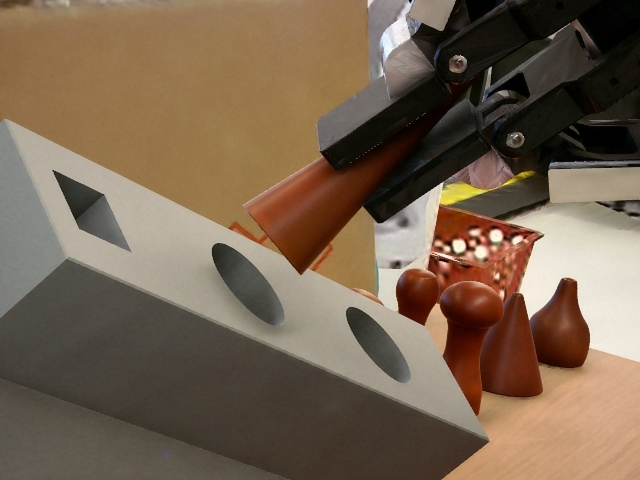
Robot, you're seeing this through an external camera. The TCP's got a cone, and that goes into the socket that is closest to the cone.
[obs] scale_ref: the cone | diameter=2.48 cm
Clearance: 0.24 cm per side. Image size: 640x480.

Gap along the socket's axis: 19.5 mm
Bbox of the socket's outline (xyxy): [211, 243, 284, 325]
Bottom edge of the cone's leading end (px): (300, 275)
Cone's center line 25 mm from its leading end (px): (342, 181)
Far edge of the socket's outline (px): (261, 273)
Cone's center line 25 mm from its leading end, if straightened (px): (338, 182)
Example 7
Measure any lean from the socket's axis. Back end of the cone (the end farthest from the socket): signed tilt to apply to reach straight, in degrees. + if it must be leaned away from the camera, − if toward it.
-18°
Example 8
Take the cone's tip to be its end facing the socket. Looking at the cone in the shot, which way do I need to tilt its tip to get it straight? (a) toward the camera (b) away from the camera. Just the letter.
b
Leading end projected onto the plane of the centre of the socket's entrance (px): (219, 284)
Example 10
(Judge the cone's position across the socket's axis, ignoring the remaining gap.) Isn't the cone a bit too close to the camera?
Yes
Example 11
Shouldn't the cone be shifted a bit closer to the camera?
No
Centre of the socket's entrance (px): (248, 284)
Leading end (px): (271, 240)
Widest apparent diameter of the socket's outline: 105 px
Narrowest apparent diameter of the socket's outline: 35 px
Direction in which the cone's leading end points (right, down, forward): [-0.77, 0.64, -0.02]
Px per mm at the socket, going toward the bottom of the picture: 3.5
